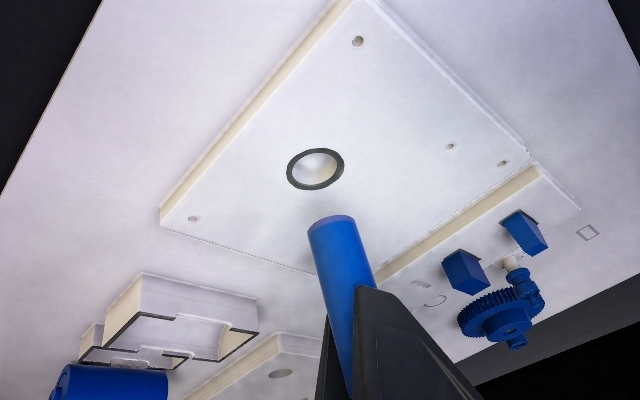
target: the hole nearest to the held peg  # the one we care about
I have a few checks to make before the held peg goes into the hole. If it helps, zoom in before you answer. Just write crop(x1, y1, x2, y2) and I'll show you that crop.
crop(170, 80, 440, 350)
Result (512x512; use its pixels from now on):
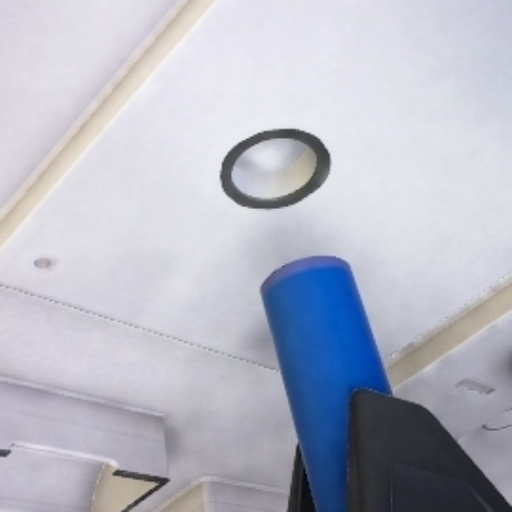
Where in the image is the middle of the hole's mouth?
[275, 171]
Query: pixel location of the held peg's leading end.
[305, 279]
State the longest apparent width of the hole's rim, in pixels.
88 px
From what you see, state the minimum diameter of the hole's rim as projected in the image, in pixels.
61 px
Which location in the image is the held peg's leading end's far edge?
[310, 298]
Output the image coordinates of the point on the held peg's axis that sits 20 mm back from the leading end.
[338, 390]
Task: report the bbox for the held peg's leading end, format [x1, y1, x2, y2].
[259, 253, 350, 302]
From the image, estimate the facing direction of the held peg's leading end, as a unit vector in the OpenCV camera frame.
[-0.24, -0.83, 0.51]
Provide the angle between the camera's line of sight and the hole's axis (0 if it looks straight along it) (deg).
46.0 degrees
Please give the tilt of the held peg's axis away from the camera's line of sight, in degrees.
63.3 degrees
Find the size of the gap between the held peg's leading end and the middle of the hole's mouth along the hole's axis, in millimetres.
29.7 mm
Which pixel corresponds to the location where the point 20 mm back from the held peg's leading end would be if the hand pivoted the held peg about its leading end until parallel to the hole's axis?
[333, 382]
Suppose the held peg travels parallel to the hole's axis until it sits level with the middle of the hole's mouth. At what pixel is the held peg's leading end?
[272, 157]
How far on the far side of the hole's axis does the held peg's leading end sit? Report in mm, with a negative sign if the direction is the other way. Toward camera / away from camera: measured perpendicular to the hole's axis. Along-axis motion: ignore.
-3.8
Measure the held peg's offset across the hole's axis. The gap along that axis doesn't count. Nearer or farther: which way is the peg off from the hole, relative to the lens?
Nearer
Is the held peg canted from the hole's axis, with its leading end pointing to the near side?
yes
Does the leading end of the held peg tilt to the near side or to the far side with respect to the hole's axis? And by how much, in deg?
near side, 9.2 degrees
